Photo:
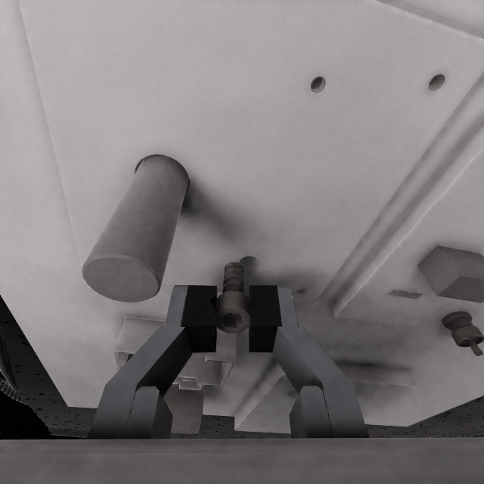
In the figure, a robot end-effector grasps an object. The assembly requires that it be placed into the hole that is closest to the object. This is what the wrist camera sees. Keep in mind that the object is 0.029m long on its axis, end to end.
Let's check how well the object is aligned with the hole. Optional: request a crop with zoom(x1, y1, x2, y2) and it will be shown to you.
zoom(180, 220, 290, 330)
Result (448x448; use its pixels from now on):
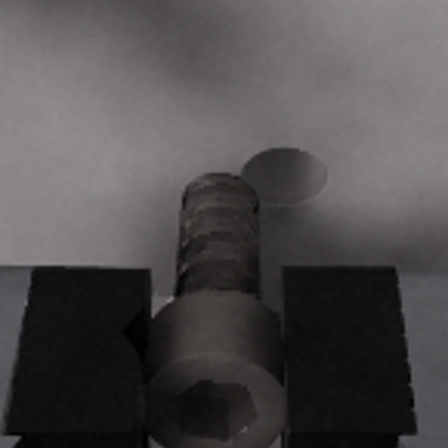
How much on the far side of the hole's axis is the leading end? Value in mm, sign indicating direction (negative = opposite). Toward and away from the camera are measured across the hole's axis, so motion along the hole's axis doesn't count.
2
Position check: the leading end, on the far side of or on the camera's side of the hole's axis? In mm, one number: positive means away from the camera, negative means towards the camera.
2
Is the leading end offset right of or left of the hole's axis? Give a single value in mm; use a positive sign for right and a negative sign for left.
-7
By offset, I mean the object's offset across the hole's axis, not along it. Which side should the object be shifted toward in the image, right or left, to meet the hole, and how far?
Right, 7 mm
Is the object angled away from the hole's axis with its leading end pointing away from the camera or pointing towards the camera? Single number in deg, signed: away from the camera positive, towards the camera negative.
12
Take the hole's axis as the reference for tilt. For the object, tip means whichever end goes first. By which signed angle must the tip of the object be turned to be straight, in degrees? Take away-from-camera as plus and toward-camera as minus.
-12°
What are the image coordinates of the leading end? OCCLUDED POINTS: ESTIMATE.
[220, 202]
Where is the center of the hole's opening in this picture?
[284, 178]
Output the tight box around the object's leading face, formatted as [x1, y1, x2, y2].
[181, 170, 259, 232]
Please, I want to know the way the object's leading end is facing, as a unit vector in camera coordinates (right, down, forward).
[-0.01, -0.52, 0.86]
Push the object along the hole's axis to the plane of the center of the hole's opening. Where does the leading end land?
[220, 190]
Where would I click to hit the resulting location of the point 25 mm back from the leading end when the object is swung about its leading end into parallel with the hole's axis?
[217, 417]
